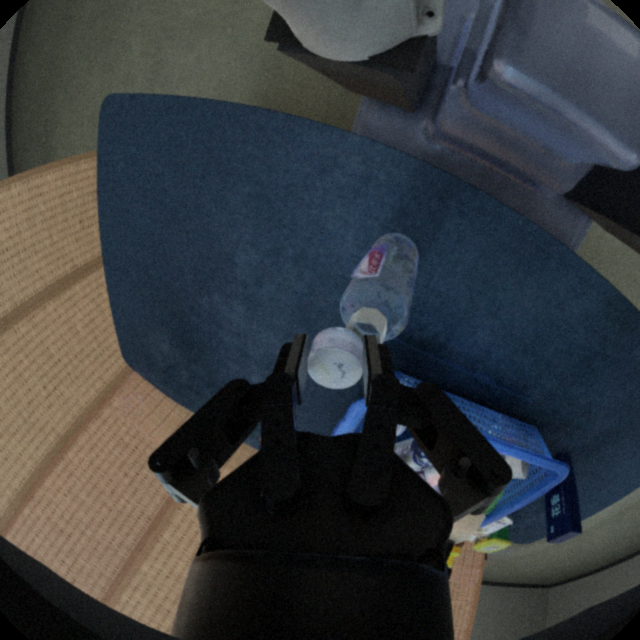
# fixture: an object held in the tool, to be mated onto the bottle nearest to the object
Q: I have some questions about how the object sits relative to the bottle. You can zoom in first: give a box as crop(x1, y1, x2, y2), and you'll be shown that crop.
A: crop(290, 270, 400, 380)
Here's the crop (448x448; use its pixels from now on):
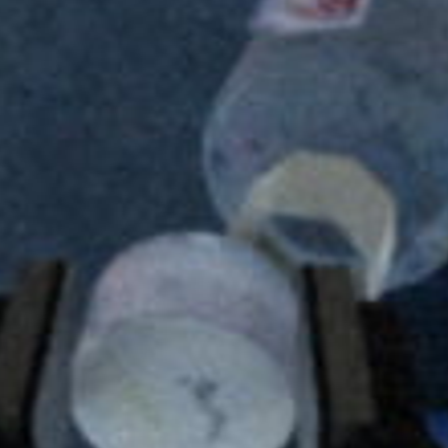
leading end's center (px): (196, 317)
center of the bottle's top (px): (298, 274)
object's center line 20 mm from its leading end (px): (182, 401)
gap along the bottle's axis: 17.4 mm
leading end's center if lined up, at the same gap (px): (273, 338)
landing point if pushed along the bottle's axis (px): (227, 255)
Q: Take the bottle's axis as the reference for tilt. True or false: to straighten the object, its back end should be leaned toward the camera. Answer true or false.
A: false
